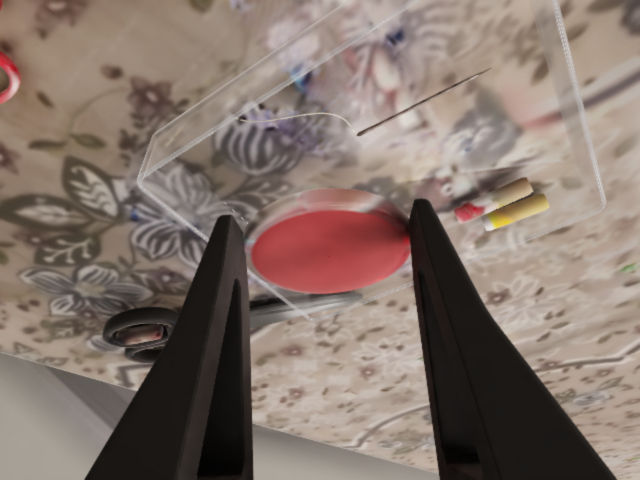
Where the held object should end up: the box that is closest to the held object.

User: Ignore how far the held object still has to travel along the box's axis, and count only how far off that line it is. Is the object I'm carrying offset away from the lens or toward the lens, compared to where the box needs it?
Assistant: It's offset away from the lens.
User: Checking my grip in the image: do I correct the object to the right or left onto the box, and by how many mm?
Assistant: Right, 17.1 mm
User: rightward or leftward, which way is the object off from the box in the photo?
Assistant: leftward
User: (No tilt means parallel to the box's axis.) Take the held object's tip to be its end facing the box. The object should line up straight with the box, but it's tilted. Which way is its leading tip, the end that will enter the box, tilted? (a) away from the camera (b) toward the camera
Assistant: b
